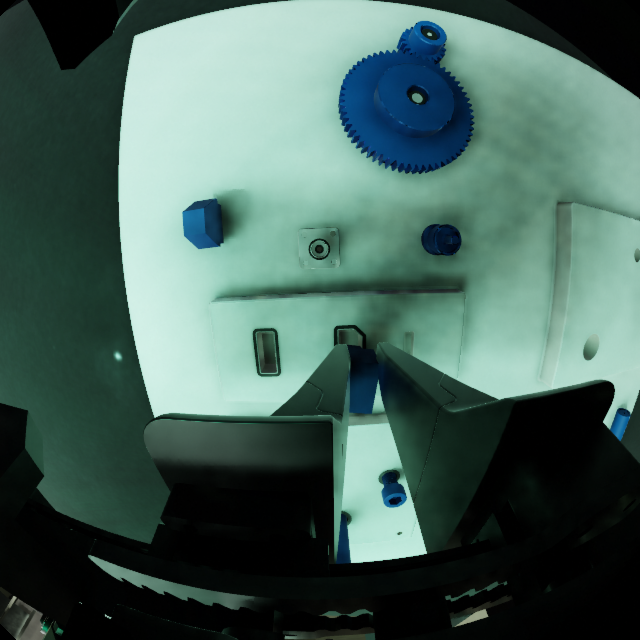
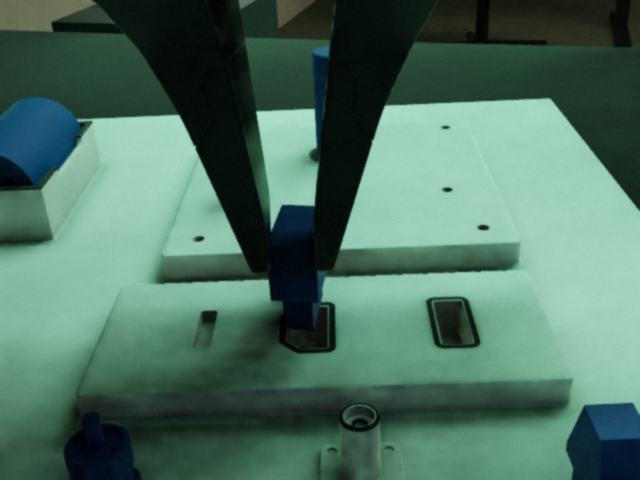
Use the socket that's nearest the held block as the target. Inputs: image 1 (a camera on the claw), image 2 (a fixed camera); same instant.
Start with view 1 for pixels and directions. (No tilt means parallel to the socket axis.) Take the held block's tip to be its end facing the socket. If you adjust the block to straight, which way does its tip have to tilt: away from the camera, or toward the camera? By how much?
Toward the camera, 2 degrees
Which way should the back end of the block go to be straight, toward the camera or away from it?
Away from the camera, by 2°.
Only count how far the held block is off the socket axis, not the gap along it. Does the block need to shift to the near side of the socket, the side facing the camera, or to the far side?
near
